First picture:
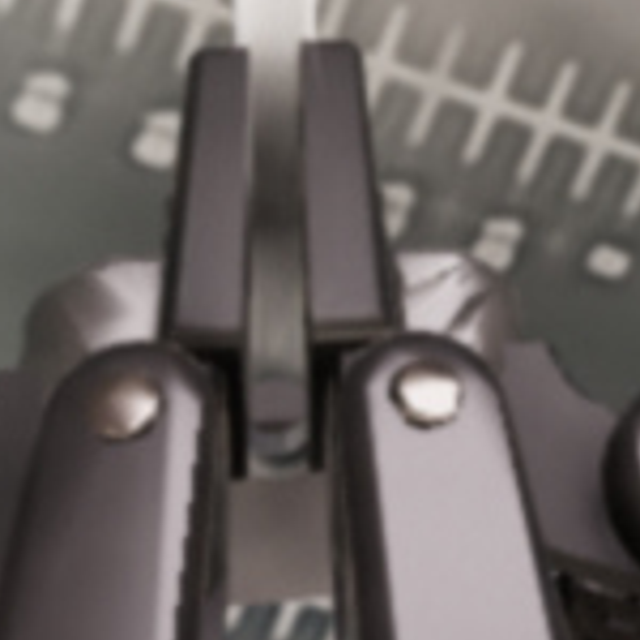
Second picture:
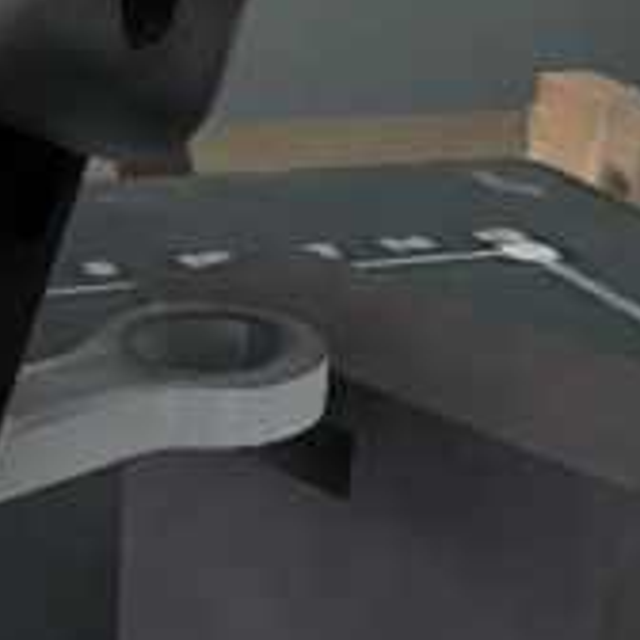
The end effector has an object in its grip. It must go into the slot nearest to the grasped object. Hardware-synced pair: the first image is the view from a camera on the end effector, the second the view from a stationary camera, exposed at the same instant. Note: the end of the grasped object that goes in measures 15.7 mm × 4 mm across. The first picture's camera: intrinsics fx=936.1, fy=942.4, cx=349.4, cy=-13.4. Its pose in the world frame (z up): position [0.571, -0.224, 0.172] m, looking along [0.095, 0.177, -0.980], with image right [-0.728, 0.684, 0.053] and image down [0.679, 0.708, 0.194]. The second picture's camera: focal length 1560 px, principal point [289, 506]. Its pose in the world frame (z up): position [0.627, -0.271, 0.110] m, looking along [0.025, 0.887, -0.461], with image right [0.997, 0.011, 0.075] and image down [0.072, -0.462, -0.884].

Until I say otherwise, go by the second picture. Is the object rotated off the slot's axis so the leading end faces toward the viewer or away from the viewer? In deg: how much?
3° toward
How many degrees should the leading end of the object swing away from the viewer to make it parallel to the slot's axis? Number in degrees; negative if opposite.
3
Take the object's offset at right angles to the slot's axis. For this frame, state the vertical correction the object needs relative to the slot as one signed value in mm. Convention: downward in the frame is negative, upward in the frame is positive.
-4.9 mm
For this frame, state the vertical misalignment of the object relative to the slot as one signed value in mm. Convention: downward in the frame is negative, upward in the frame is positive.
+4.9 mm
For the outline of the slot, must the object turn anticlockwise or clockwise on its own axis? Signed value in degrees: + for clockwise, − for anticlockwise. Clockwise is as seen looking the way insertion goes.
1
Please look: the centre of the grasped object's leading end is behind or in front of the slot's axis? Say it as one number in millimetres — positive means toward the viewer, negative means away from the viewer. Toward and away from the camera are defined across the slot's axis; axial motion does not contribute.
7.8
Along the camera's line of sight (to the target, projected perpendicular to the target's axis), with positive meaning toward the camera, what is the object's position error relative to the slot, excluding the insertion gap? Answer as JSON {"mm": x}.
{"mm": 7.8}
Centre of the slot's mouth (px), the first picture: [305, 431]
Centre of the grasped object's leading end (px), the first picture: [274, 466]
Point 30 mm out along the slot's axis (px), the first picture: [290, 222]
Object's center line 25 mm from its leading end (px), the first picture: [274, 280]
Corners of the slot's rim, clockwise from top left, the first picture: [242, 423], [368, 413], [371, 440], [239, 451]
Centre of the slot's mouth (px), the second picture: [262, 429]
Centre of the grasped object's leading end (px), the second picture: [293, 346]
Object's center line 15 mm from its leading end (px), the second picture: [131, 395]
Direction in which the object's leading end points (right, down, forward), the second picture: [0.70, -0.28, 0.66]
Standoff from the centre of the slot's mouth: 1.8 mm
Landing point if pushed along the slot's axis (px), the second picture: [309, 341]
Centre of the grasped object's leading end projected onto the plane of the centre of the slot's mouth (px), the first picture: [275, 479]
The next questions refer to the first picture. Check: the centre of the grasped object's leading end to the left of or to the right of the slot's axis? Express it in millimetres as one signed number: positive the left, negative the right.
4.3
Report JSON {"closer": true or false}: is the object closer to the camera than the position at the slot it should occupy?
{"closer": true}
